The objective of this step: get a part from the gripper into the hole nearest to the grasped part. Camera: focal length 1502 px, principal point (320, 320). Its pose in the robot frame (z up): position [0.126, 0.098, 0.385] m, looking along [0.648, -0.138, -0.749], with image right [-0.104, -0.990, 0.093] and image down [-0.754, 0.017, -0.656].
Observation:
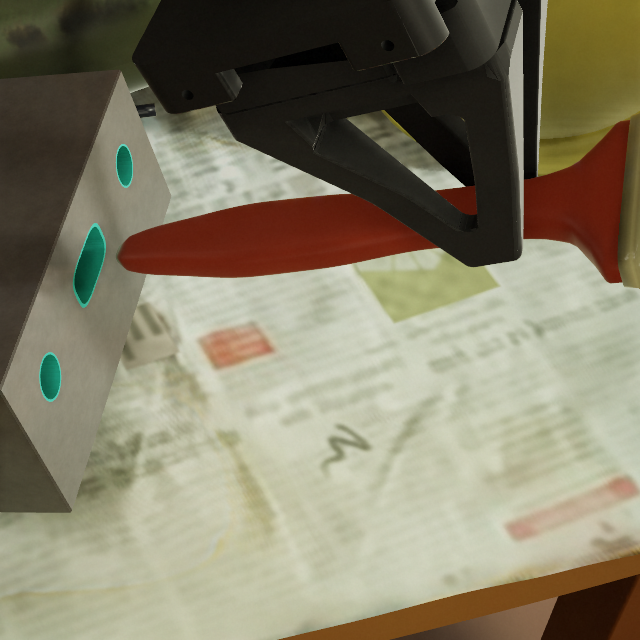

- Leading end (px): (119, 254)
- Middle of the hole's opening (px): (89, 264)
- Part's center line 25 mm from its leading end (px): (200, 245)
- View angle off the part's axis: 61°
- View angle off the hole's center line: 66°
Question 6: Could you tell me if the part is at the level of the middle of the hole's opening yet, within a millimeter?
No
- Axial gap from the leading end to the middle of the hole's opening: 7.9 mm
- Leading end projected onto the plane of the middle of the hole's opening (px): (93, 255)
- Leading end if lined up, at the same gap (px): (116, 263)
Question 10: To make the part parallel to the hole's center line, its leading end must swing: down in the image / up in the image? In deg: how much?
3° up
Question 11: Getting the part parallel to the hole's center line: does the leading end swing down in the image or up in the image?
Up
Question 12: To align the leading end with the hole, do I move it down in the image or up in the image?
Down
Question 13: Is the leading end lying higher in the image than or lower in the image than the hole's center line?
Higher
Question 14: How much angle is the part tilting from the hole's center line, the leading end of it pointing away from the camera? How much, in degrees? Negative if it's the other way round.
7
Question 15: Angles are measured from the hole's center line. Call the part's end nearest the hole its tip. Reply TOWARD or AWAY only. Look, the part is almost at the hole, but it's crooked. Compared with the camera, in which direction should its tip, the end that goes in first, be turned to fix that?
TOWARD
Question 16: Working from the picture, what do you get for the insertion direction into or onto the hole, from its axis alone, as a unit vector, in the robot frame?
[0.25, 0.92, -0.31]
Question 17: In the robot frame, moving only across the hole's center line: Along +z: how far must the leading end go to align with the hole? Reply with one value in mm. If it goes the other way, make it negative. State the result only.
-0.1
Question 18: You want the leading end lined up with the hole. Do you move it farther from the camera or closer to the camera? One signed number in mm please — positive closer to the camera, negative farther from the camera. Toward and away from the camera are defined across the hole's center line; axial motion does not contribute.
2.5
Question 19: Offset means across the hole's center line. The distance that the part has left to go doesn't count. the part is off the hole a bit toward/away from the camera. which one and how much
away, 2.5 mm
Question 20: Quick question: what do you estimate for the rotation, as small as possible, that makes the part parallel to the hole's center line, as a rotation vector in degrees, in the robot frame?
[7, -1, 2]
